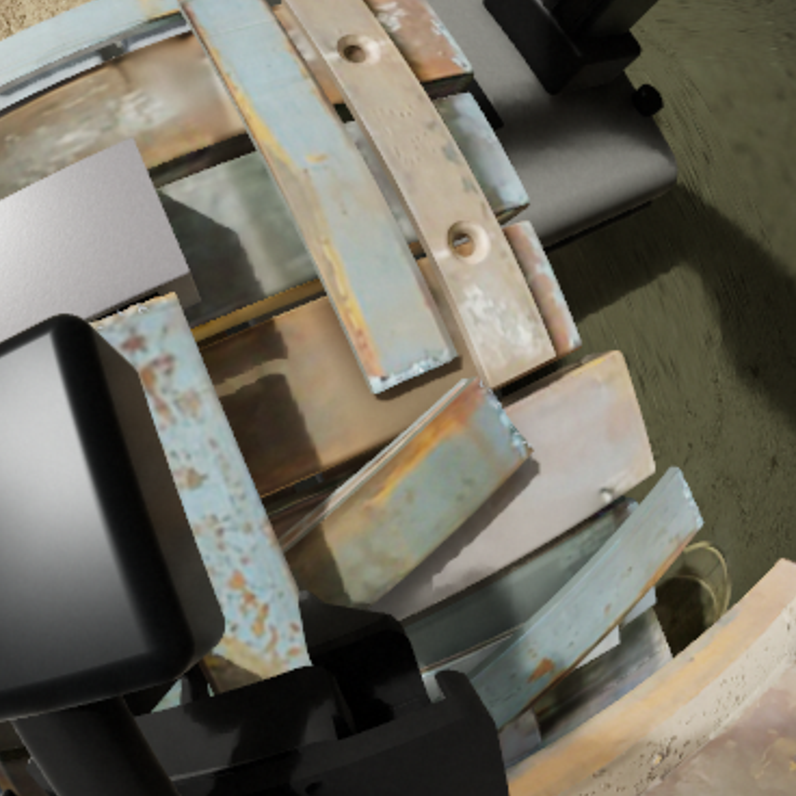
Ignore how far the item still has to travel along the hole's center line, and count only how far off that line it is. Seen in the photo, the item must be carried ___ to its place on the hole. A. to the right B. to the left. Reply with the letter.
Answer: B

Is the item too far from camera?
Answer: No

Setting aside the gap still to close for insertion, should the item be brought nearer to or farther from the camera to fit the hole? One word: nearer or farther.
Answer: farther

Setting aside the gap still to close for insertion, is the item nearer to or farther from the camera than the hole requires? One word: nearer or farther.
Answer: nearer
